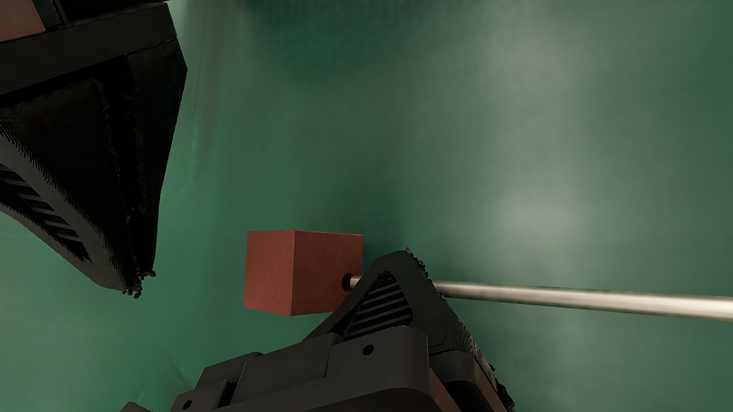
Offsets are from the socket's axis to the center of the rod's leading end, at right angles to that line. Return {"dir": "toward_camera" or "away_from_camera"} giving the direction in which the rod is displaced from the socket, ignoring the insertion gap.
{"dir": "toward_camera"}
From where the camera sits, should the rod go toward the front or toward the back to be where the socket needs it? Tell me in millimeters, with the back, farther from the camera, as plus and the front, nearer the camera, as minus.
+1.7 mm
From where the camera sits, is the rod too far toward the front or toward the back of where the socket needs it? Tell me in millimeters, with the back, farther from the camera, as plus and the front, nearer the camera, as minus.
-1.7 mm
